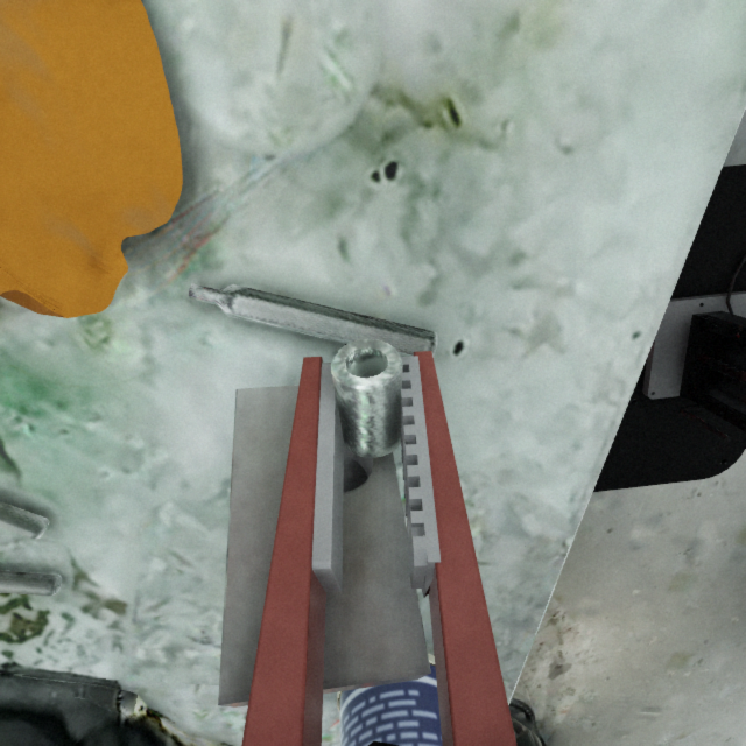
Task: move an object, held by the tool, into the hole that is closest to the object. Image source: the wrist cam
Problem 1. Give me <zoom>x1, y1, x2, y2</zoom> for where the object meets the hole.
<zoom>260, 270, 530, 540</zoom>
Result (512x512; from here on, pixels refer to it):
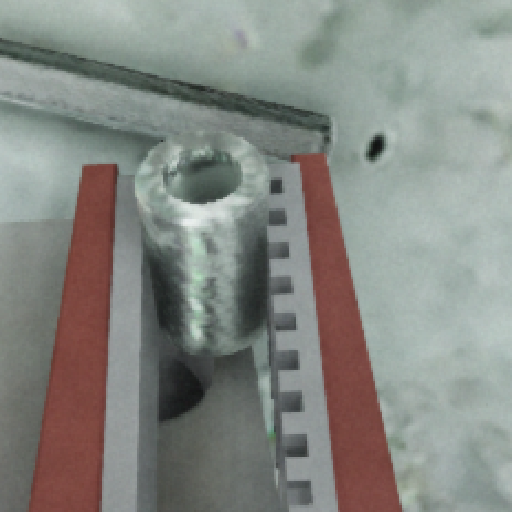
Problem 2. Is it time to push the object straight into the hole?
No. Tilt the object's tail end 7° right and 4° to the near side, pivoting on its leading end. Shift the object 8.2 mm left. Then guide it straight in.
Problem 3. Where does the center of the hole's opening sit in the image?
[144, 363]
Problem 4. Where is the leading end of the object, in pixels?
[213, 314]
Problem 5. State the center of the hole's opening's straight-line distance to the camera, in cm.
11.8 cm
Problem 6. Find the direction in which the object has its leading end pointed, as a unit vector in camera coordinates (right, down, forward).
[0.05, 0.66, 0.75]
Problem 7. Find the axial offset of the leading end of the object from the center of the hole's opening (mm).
12.6
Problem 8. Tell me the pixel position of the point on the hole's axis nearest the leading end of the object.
[145, 317]
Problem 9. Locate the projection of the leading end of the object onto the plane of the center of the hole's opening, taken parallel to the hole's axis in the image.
[207, 360]
